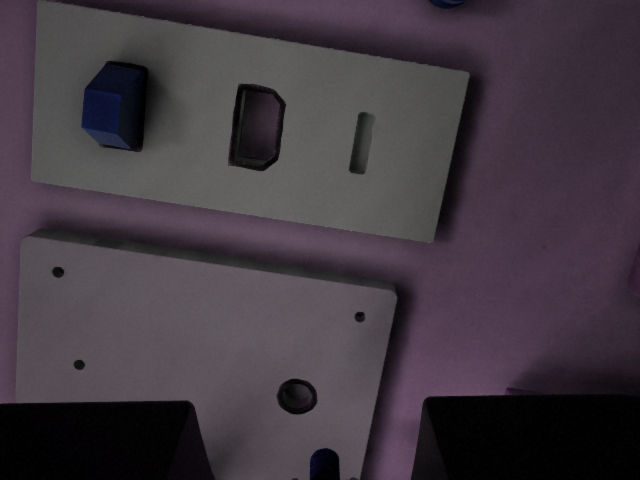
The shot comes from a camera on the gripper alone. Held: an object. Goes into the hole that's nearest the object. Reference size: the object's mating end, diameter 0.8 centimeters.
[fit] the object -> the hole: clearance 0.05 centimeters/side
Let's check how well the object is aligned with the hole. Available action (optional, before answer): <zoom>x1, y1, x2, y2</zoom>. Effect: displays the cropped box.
<zoom>260, 340, 400, 480</zoom>
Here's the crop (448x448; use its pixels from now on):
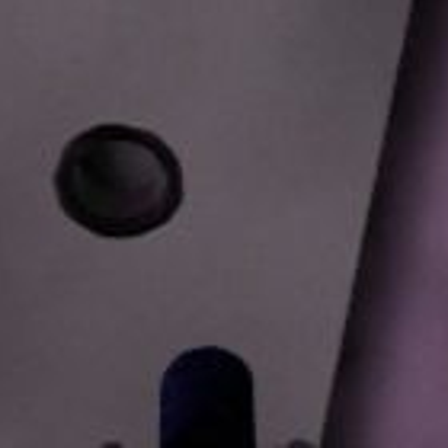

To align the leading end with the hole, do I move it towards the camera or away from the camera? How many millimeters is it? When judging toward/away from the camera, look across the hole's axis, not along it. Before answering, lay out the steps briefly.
Leading end at (207, 383), hole at (118, 182)
Gap along the axis ≈ 24.5 mm
Pushed straight in, it lands at (203, 232)
Its miss has a component of 48.8 px away from the camera
Scale that way ≈ 9.09 px/mm
Offset = 48.8 / 9.09 = 5.4 mm
Answer: 5.4 mm towards

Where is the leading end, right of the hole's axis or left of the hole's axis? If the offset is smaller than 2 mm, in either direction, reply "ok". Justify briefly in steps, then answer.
Leading end at (207, 383), hole at (118, 182)
Gap along the axis ≈ 24.5 mm
Pushed straight in, it lands at (203, 232)
Its miss has a component of 85.4 px right
Scale that way ≈ 10.19 px/mm
Offset = 85.4 / 10.19 = 8.4 mm
Answer: right

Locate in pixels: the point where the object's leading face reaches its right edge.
(254, 384)

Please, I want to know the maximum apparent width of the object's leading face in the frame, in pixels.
93

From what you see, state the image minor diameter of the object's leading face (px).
80

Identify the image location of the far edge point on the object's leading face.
(206, 424)

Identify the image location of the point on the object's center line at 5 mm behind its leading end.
(207, 420)

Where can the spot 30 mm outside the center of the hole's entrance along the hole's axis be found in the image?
(108, 367)

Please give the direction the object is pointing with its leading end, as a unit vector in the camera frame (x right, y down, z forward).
[0.01, -0.27, 0.96]

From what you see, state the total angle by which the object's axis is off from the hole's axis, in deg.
1
